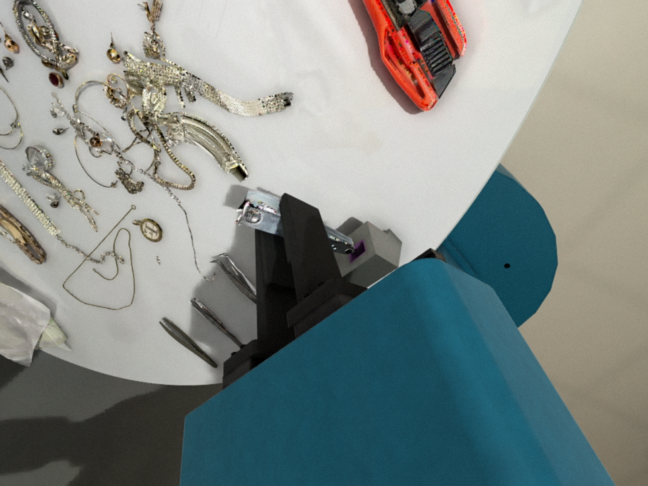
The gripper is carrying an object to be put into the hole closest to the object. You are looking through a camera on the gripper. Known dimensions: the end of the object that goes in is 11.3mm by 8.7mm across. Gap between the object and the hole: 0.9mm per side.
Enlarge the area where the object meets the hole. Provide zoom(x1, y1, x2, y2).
zoom(300, 210, 400, 310)
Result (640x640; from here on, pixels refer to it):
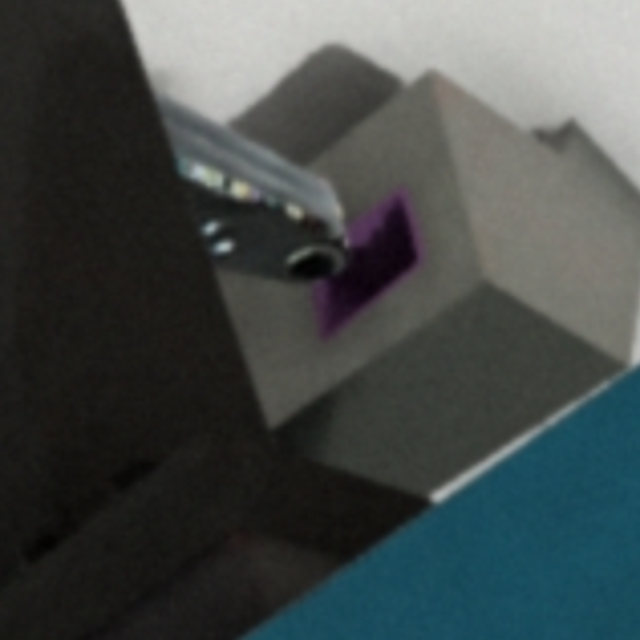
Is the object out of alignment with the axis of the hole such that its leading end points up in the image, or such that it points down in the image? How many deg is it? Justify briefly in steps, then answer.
Leading end at (334,248)
10 mm back along its center line: (260,216)
If it were straight, that would be at (264,207)
The difference has a component of 10.2 px down in the image
At about 10.23 px/mm, that's 10.2 / 10.23 = 1.0 mm
Its rear end leans asin(1.0 / 10) = 6° that way, so its leading end points up in the image
Answer: 6 deg up
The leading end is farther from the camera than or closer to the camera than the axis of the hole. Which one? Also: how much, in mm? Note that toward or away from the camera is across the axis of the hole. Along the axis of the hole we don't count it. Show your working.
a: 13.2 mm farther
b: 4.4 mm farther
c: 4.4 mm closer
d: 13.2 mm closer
Leading end at (334,248), hole at (364,263)
Gap along the axis ≈ 7.7 mm
Pushed straight in, it lands at (386,279)
Its miss has a component of 26.5 px closer to the camera
Scale that way ≈ 6.08 px/mm
Offset = 26.5 / 6.08 = 4.4 mm
Answer: c
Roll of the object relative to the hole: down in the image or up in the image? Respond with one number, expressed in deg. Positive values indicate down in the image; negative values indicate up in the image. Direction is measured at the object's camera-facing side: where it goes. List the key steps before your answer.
Across its leading end, its midline runs from (314,263) to (355,233)
Matched to the hole, that would run from (314,265) to (354,231)
So it's rolled about 4° down in the image
Answer: 4
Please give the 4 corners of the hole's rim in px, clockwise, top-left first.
(312,259), (402,191), (420,267), (326,334)
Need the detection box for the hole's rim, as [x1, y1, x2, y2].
[312, 191, 420, 334]
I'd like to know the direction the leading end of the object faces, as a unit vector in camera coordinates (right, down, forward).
[0.78, 0.32, 0.54]
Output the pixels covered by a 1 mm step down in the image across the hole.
9.6
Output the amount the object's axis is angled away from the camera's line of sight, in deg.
52
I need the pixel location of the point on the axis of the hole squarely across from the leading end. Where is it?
(313,233)
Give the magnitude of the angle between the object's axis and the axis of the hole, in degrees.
6
